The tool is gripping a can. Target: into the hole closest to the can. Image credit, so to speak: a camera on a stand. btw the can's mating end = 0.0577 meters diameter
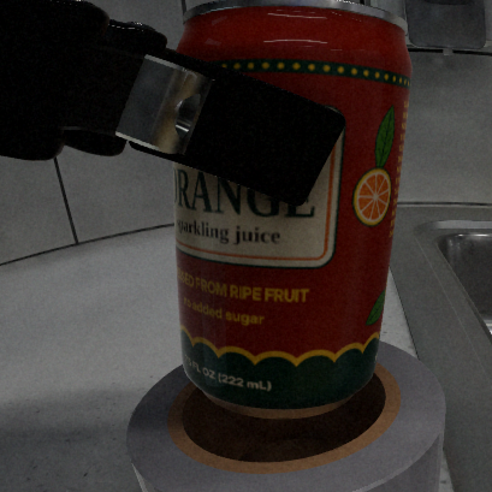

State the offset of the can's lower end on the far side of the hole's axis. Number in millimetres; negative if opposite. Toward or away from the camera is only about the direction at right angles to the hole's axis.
3
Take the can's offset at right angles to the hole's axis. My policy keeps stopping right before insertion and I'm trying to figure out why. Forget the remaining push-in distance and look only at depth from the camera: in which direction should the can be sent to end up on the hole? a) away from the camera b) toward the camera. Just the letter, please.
b
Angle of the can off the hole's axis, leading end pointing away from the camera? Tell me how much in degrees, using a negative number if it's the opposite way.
-1
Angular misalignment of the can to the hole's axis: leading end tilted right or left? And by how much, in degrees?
left, 8°
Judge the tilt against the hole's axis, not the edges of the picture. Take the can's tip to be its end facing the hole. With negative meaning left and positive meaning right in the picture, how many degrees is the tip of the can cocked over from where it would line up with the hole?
-8°
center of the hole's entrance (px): [282, 397]
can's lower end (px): [278, 378]
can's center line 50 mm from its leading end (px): [284, 216]
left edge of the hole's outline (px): [182, 413]
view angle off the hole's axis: 58°
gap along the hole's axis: 5 mm
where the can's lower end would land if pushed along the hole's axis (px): [280, 393]
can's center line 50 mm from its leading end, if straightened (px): [256, 219]
